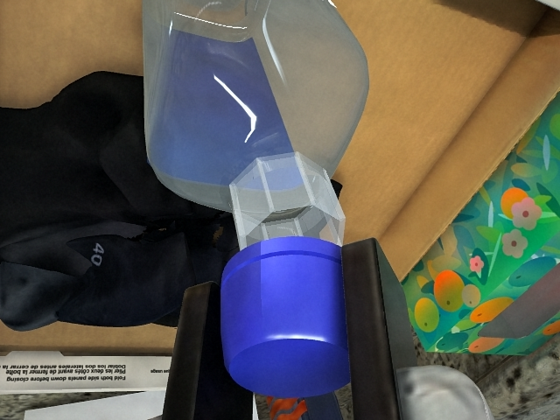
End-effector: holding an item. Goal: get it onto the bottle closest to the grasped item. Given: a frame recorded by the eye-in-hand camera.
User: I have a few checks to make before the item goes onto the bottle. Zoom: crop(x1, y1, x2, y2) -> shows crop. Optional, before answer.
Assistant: crop(140, 110, 400, 370)
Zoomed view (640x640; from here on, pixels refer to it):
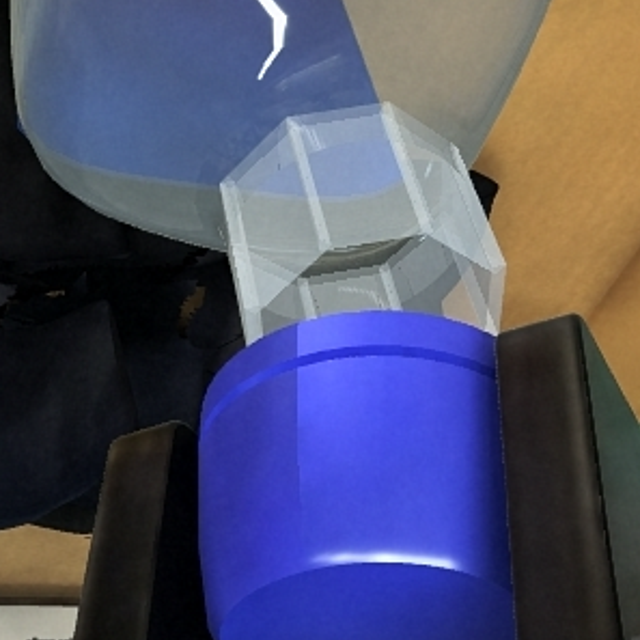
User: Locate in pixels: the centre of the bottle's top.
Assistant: (376, 322)
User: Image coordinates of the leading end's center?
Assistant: (375, 416)
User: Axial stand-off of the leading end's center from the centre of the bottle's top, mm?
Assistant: 7.6 mm
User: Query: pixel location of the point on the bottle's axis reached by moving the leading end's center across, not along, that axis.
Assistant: (395, 385)
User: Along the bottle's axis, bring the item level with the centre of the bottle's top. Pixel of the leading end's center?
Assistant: (357, 352)
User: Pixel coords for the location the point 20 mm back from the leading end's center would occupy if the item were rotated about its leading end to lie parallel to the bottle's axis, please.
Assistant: (430, 616)
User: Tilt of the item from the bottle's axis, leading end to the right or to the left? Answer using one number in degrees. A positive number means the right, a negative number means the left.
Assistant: +12
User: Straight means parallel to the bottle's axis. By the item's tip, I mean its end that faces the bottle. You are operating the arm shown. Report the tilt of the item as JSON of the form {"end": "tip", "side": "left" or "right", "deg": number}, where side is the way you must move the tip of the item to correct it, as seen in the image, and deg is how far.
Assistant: {"end": "tip", "side": "left", "deg": 12}
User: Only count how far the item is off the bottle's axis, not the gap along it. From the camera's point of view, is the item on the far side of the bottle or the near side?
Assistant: The far side
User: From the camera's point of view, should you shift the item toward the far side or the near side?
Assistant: The near side
